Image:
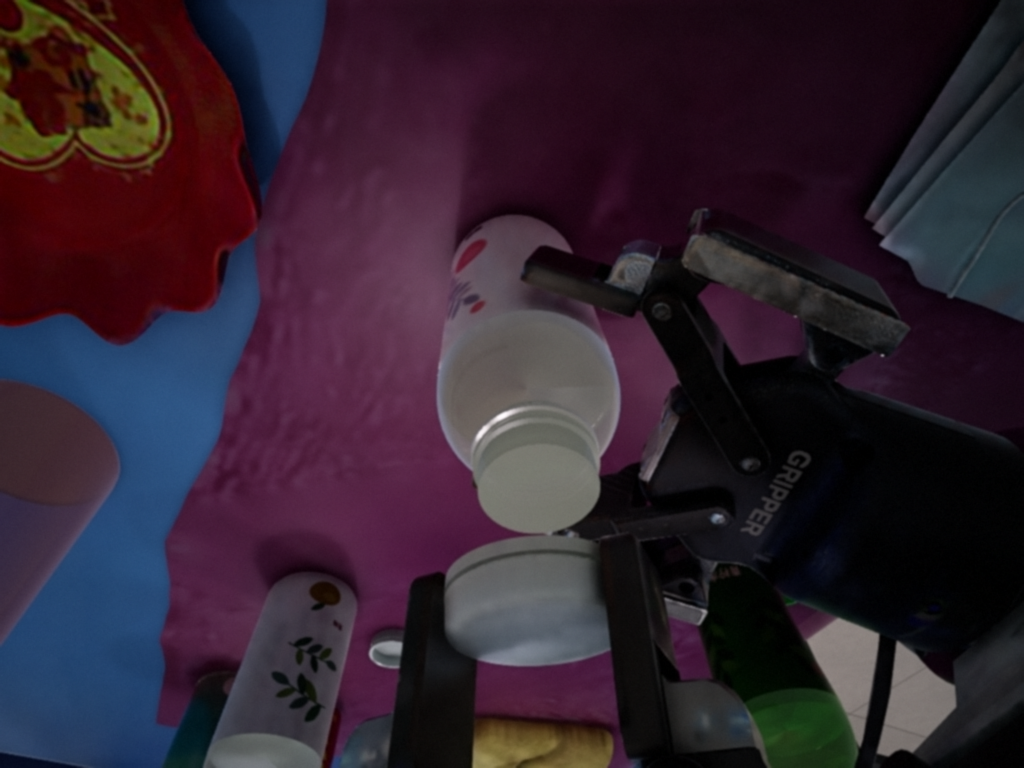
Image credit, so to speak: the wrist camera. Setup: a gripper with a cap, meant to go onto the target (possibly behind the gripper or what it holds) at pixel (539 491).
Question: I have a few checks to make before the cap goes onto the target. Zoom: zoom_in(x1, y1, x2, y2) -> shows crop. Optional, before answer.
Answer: zoom_in(400, 290, 790, 680)
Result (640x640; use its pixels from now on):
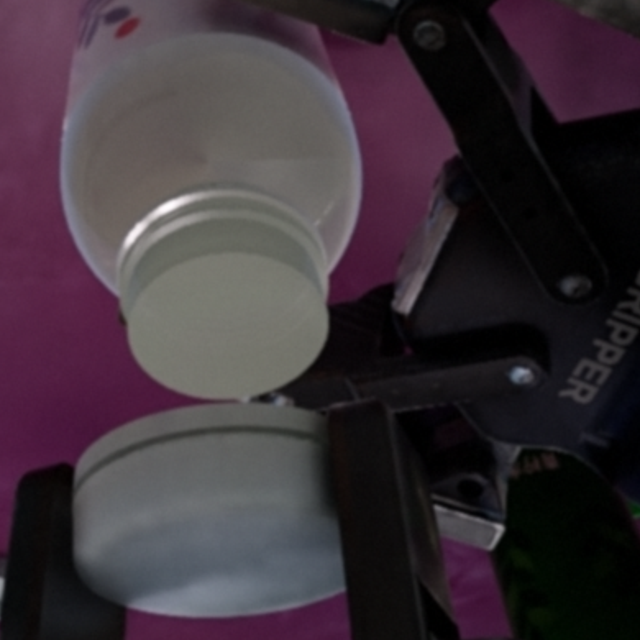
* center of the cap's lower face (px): [223, 475]
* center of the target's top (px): [228, 330]
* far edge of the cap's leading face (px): [229, 533]
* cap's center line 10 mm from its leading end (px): [228, 552]
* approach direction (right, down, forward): [-0.03, -0.56, 0.83]
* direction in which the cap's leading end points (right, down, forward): [-0.04, -0.73, 0.69]
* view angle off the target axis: 45 deg
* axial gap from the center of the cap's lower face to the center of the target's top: 38.9 mm
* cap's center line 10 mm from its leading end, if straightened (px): [228, 543]
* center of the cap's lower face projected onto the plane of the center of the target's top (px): [207, 280]

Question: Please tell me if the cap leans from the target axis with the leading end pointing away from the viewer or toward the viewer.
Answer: toward

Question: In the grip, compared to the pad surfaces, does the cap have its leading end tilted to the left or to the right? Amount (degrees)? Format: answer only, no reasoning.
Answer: left, 2 deg

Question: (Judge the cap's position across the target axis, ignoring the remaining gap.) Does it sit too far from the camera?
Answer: No.

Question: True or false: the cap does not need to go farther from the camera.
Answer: False

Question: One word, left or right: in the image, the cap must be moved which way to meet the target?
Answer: right
